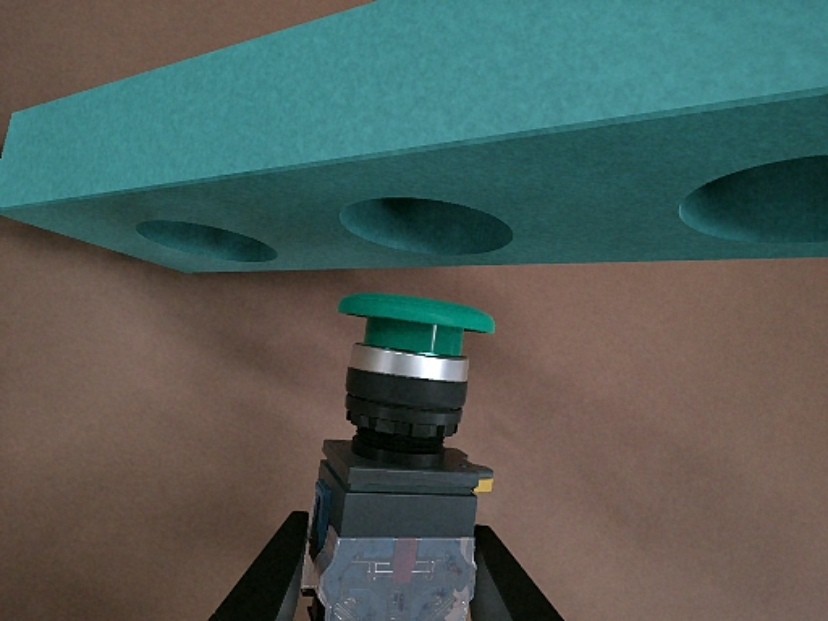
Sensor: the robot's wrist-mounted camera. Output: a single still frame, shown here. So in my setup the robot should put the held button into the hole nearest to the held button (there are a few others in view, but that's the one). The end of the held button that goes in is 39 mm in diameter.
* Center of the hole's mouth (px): [425, 230]
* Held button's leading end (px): [417, 298]
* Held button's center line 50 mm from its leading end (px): [391, 500]
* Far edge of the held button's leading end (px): [417, 302]
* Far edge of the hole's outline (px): [423, 253]
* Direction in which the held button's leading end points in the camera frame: [0.13, -0.99, 0.04]
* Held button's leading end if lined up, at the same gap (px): [418, 289]
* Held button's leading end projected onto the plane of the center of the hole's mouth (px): [424, 243]
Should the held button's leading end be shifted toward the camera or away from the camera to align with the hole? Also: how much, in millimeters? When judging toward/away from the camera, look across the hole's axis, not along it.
Toward, 10.7 mm
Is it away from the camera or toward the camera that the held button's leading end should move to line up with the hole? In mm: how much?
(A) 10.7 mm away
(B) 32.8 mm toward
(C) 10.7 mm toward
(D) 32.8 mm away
C
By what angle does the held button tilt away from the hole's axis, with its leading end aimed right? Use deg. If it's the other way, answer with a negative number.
1
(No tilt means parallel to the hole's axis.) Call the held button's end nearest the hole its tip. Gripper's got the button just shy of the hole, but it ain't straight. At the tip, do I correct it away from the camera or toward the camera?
Away
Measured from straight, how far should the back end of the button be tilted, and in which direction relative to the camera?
7°, toward the camera
